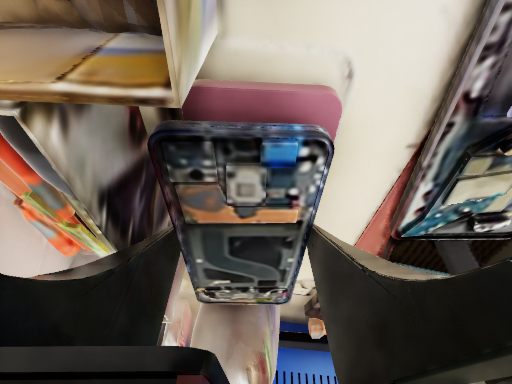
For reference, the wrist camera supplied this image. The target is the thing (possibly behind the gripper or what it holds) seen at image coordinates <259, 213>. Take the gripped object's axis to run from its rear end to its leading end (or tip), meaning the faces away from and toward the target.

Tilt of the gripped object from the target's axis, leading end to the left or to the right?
Left

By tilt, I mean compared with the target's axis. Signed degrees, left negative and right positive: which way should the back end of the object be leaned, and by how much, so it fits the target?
-4°

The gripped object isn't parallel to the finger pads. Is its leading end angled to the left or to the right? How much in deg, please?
1° left

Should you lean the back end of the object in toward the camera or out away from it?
away

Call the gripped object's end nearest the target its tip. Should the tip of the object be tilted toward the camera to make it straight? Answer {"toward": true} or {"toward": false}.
{"toward": true}

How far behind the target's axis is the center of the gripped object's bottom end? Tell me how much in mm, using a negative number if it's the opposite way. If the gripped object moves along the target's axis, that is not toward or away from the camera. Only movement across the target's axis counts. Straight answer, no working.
7.8

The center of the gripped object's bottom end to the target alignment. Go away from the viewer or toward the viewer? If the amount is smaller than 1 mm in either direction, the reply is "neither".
Toward

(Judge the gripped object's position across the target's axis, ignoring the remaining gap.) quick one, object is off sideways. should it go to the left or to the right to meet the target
to the right

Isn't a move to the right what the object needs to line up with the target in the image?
Yes
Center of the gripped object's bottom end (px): (243, 239)
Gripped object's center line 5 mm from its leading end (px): (243, 246)
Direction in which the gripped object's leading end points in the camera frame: [-0.02, -0.70, 0.71]
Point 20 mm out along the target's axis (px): (258, 240)
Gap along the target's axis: 15.1 mm
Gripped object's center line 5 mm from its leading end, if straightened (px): (243, 246)
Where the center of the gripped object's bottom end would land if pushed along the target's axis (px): (245, 219)
